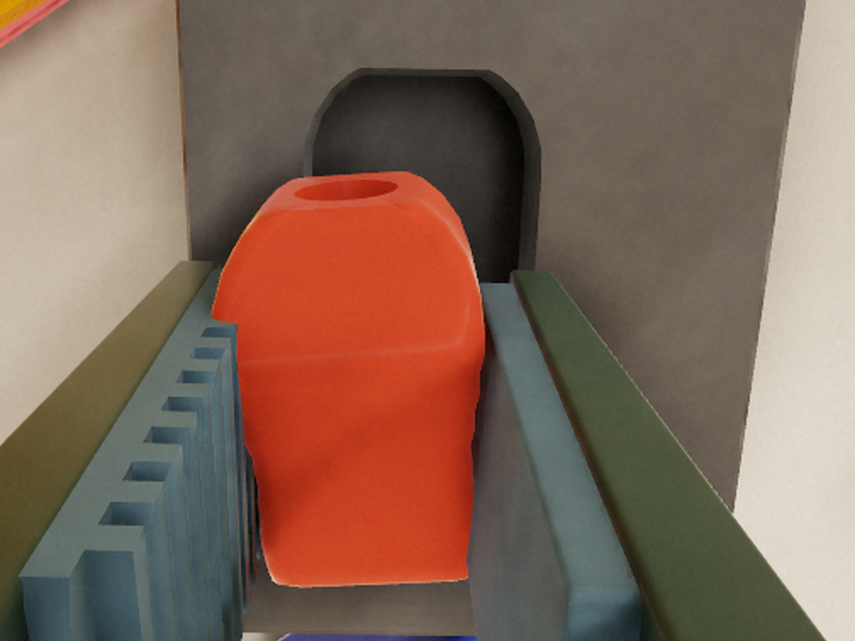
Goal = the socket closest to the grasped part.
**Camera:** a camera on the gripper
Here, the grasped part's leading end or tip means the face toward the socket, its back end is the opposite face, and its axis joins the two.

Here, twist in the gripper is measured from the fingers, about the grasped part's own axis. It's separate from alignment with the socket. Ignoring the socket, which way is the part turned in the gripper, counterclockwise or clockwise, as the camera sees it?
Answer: It's turned counterclockwise in the gripper.
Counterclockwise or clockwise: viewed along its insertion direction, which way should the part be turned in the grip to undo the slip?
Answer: It should be turned clockwise in the grip.
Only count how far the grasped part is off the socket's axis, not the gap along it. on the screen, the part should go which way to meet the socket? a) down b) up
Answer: b
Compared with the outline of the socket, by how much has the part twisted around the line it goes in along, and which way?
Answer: Anticlockwise, 5°.
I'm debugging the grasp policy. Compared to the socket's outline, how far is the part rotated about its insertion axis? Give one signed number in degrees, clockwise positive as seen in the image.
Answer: -5°
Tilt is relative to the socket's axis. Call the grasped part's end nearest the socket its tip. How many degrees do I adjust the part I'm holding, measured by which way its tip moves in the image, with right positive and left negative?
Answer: -2°
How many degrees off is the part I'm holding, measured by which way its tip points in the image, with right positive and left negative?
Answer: 2°
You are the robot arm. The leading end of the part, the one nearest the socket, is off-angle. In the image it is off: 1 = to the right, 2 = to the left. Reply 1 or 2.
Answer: 1
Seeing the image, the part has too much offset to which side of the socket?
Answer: The left
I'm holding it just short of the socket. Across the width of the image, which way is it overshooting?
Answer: To the left.
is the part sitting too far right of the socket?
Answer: no
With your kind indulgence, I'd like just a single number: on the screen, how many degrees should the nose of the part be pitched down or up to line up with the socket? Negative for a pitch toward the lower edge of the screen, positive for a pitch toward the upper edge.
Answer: -7°
